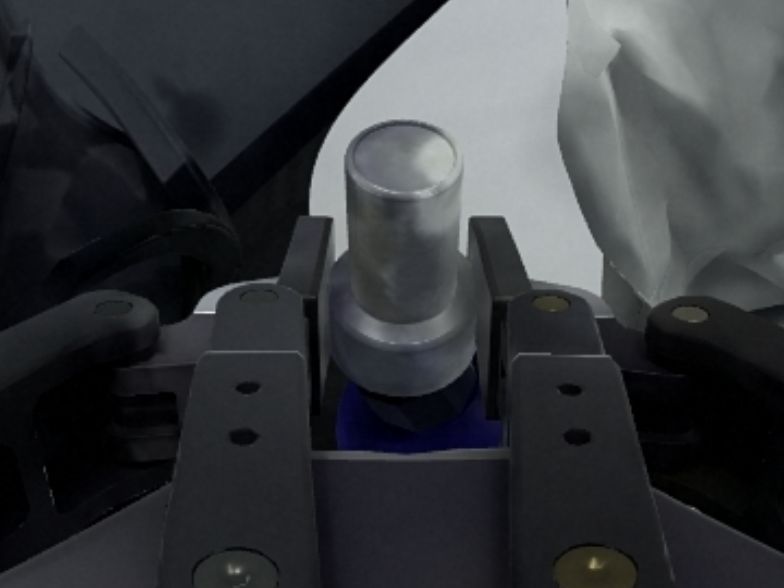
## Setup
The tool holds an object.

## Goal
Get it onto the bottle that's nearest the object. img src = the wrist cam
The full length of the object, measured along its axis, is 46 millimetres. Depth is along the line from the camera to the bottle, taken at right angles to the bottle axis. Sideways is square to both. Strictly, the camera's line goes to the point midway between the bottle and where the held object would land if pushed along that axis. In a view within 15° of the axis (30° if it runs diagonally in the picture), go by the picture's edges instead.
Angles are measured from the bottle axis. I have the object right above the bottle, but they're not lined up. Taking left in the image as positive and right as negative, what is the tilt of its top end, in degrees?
-19.5°
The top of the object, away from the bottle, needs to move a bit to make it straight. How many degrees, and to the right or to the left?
19.5° to the left
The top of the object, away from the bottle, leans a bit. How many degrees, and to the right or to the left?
19.5° to the right
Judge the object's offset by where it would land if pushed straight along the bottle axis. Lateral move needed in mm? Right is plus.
-2.4 mm
